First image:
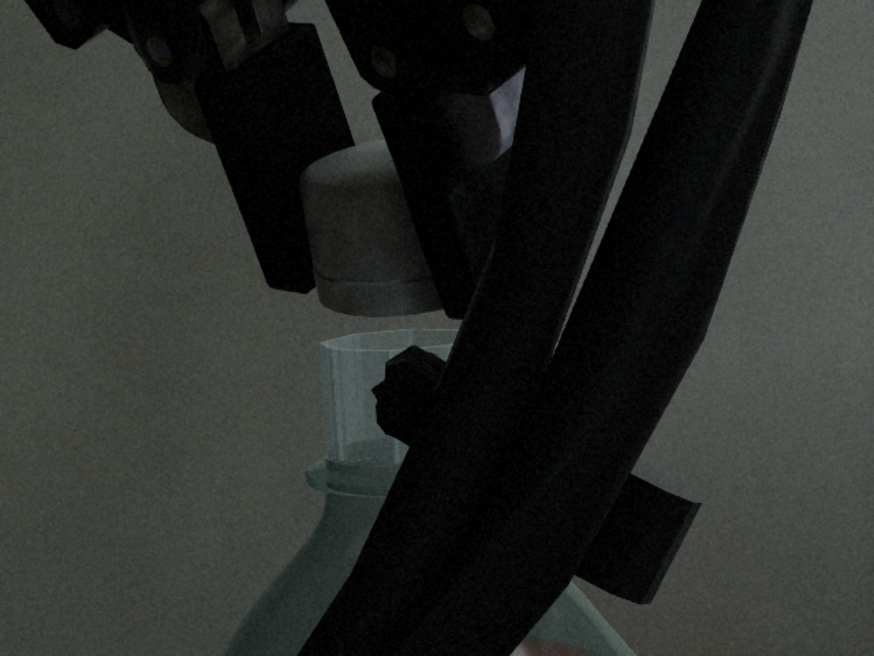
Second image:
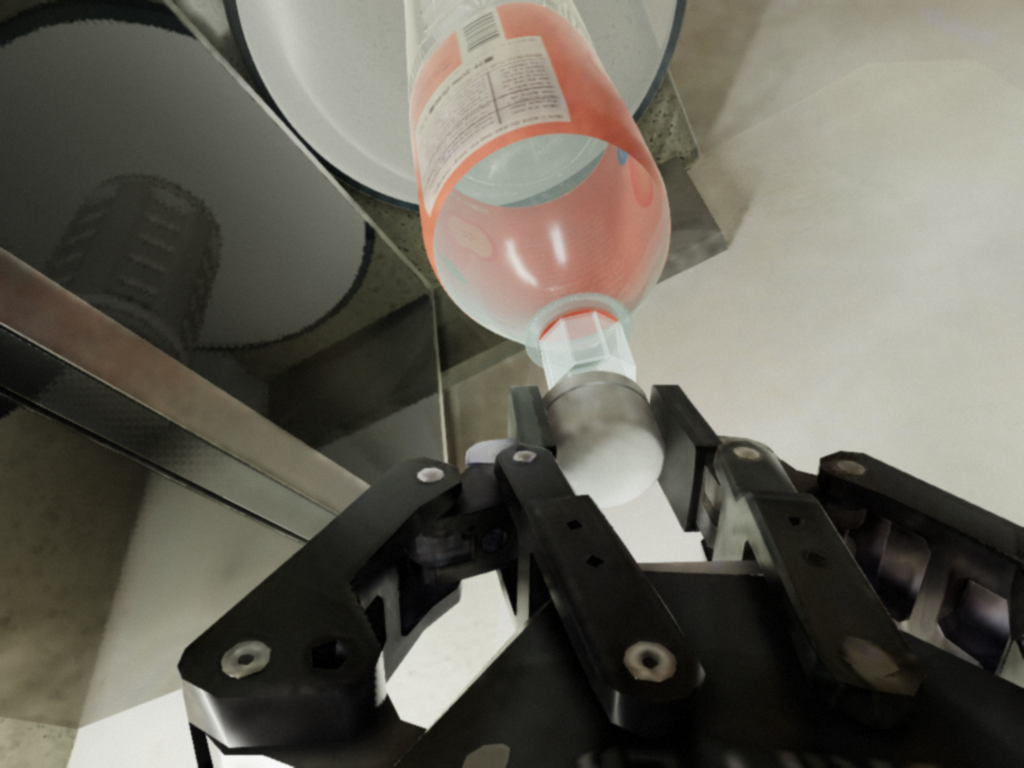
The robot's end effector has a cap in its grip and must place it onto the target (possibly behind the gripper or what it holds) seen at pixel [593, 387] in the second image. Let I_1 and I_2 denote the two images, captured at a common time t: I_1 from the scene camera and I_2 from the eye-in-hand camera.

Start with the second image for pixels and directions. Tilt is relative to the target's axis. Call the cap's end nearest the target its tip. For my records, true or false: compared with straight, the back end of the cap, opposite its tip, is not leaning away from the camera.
True
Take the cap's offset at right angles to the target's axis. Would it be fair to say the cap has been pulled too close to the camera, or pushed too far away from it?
pushed
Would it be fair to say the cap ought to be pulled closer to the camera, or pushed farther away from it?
pulled
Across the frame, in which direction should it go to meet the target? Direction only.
right
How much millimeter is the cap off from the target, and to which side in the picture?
2 mm to the left
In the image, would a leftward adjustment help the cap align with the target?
No
